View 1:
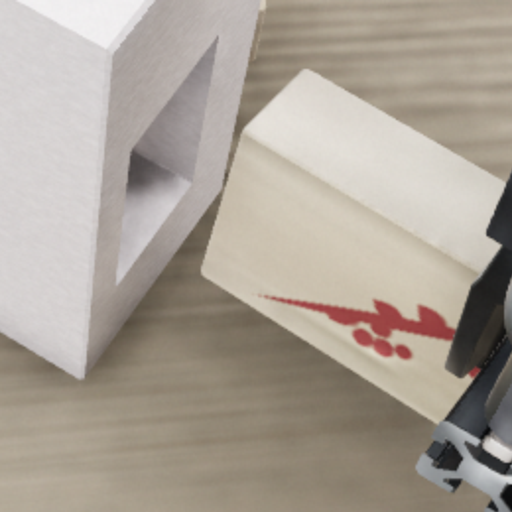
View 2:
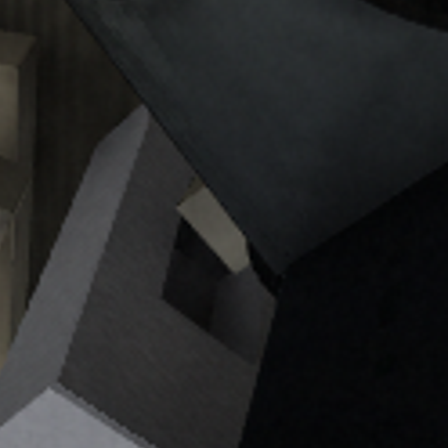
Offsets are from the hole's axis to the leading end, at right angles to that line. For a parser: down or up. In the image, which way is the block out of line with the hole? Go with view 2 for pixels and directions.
up
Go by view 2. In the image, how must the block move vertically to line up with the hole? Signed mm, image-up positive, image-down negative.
-7.9 mm
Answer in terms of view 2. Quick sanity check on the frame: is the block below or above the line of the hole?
Above
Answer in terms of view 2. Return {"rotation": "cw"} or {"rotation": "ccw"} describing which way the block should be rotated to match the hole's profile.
{"rotation": "ccw"}
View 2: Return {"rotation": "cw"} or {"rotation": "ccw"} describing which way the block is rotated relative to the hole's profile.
{"rotation": "cw"}
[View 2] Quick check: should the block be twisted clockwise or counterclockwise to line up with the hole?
counterclockwise
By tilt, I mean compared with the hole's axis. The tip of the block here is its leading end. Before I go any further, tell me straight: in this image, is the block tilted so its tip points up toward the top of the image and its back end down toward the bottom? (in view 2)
Yes
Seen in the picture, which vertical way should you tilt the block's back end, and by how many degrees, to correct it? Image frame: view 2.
Up, 4°
